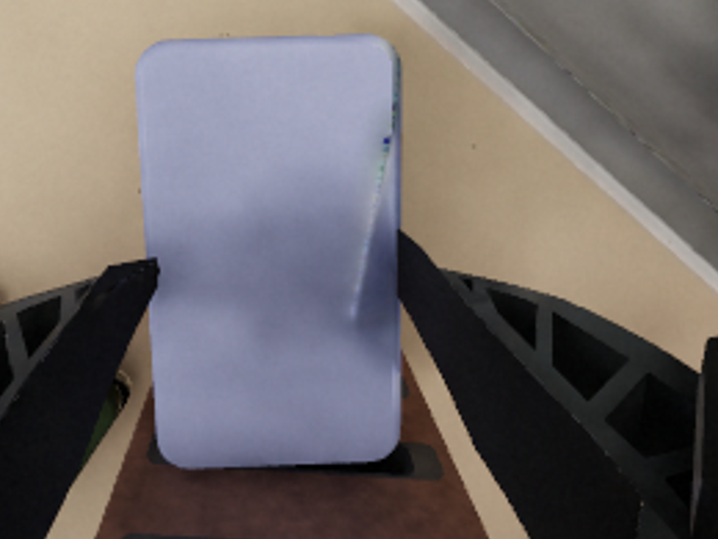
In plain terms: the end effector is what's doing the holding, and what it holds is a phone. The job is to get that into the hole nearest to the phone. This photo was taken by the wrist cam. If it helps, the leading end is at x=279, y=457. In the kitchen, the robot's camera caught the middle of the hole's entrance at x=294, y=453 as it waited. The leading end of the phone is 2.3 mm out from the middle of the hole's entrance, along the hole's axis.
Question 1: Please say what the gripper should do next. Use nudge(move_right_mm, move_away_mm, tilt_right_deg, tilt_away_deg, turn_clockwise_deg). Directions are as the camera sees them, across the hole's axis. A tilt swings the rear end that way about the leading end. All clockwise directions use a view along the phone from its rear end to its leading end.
nudge(4.3, 4.5, 5, -2, 1)
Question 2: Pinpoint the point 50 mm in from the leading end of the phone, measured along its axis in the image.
x=274, y=284
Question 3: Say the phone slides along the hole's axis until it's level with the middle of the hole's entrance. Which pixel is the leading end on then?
x=278, y=464
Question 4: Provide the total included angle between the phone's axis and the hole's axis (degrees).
6 degrees
